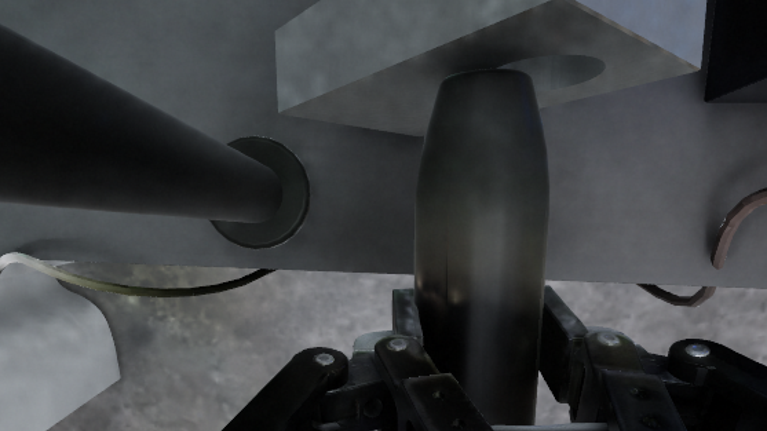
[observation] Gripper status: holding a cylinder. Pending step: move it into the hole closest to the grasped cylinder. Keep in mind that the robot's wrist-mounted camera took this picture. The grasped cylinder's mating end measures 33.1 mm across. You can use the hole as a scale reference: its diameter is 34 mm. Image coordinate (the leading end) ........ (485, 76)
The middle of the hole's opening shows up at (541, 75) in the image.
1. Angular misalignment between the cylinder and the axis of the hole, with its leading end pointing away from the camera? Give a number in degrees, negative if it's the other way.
-5.5
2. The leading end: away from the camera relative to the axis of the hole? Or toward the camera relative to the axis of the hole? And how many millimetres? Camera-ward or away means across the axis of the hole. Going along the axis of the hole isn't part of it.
15.2 mm toward
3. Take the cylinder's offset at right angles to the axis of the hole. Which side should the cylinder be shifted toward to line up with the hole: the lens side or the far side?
the far side
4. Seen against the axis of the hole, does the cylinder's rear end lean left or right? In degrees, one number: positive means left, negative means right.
1.2
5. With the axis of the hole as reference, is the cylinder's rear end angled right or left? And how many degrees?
1.2 degrees left
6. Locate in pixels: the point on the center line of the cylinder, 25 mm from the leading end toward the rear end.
(481, 170)
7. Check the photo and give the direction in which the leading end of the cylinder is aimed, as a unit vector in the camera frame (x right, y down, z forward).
[-0.02, -0.97, -0.26]
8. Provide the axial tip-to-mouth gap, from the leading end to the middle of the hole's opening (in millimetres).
3.2
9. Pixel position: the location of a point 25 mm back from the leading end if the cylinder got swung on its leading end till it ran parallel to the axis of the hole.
(483, 170)
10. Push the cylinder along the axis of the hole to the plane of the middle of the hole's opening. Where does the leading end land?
(485, 64)
